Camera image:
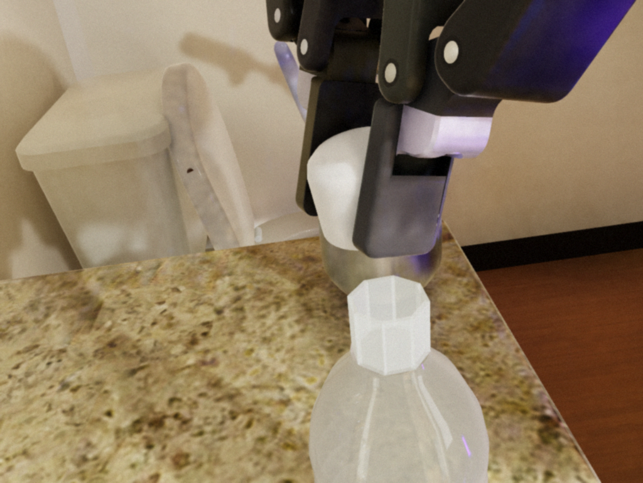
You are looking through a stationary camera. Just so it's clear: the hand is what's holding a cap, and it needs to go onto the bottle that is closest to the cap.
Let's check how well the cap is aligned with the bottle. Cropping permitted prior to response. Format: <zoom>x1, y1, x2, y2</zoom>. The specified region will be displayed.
<zoom>220, 100, 510, 390</zoom>
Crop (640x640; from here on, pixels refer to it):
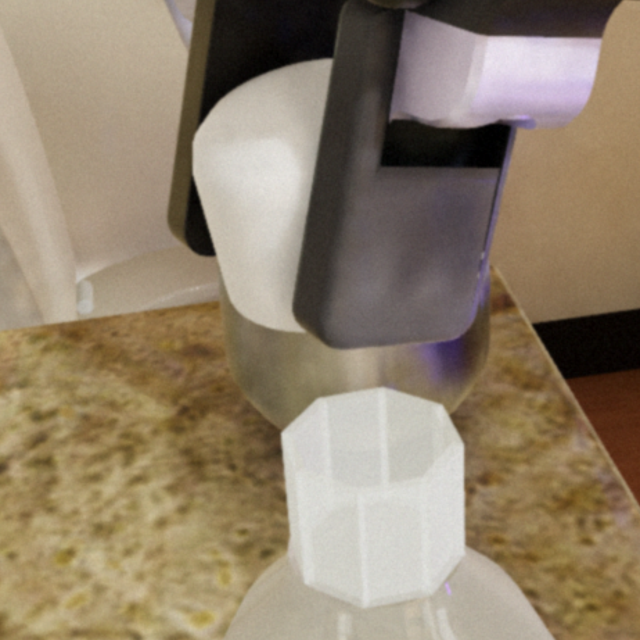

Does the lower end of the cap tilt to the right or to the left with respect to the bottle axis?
Right

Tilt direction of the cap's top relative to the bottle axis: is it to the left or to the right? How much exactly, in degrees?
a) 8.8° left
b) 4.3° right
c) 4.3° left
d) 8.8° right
a

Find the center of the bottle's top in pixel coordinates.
(370, 438)

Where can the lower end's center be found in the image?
(338, 264)

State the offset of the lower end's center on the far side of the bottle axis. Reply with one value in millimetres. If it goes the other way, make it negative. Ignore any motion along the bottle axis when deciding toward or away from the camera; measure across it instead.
7

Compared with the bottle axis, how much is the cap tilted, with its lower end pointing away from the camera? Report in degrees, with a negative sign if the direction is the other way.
3.8

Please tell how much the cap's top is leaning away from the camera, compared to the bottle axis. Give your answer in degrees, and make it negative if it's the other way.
-3.8

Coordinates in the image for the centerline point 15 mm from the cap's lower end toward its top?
(312, 159)

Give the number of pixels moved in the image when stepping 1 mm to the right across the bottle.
7.9

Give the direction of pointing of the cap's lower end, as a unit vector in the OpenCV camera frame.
[0.25, 0.81, 0.54]

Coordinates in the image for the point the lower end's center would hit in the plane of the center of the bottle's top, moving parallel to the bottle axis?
(347, 407)
